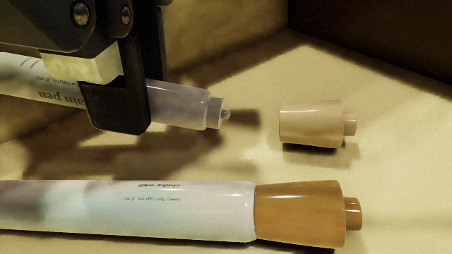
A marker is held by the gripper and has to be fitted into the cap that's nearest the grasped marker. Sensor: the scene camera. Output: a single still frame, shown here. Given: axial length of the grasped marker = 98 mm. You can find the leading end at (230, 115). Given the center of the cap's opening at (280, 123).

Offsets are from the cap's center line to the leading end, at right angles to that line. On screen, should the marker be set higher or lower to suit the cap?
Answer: lower
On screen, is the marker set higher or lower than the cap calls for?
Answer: higher
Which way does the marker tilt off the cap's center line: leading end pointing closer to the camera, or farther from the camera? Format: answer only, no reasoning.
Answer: Farther
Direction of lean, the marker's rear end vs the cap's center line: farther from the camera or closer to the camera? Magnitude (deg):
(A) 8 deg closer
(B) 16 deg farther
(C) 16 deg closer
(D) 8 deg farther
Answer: A
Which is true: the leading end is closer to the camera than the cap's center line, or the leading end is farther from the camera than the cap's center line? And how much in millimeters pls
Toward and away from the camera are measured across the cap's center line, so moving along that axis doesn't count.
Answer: Hard to tell from this view: somewhere between 31.0 mm closer and 2.0 mm closer. I'd look again from closer, or from another side.
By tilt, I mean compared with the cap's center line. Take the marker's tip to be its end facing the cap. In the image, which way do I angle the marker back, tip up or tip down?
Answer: Tip up
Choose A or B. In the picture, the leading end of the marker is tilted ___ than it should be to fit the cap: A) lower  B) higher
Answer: A
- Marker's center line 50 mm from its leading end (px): (109, 93)
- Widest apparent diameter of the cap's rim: 33 px
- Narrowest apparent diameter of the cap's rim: 2 px
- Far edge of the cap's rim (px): (281, 123)
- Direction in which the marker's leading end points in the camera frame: [0.98, 0.18, -0.10]
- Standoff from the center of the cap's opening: 18.8 mm
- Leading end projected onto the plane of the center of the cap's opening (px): (279, 115)
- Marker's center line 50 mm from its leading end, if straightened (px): (117, 115)
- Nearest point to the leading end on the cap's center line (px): (233, 123)
